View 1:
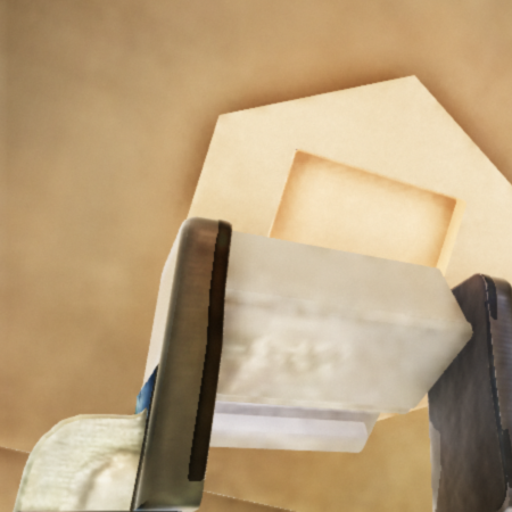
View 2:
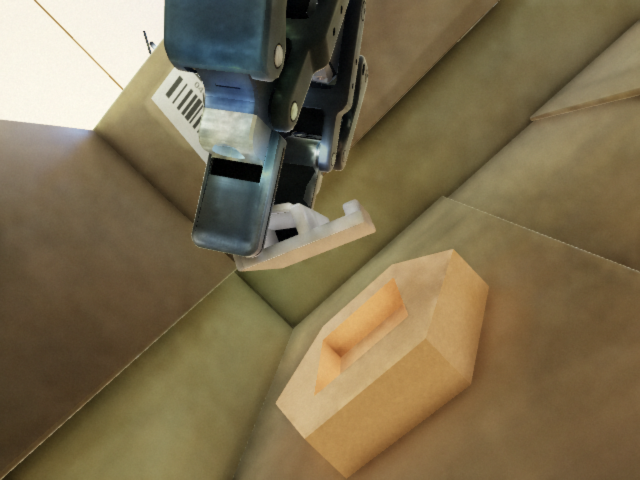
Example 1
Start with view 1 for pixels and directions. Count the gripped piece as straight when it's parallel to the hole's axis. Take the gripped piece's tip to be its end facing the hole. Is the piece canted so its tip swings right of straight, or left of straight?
Left

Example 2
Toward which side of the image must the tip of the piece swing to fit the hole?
Right

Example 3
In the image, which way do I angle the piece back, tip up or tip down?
Tip down

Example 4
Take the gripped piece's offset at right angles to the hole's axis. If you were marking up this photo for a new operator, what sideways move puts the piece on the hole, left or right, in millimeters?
Right, 13.1 mm

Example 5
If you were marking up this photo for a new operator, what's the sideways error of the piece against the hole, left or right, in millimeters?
Left, 13.1 mm

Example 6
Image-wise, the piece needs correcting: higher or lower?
Higher
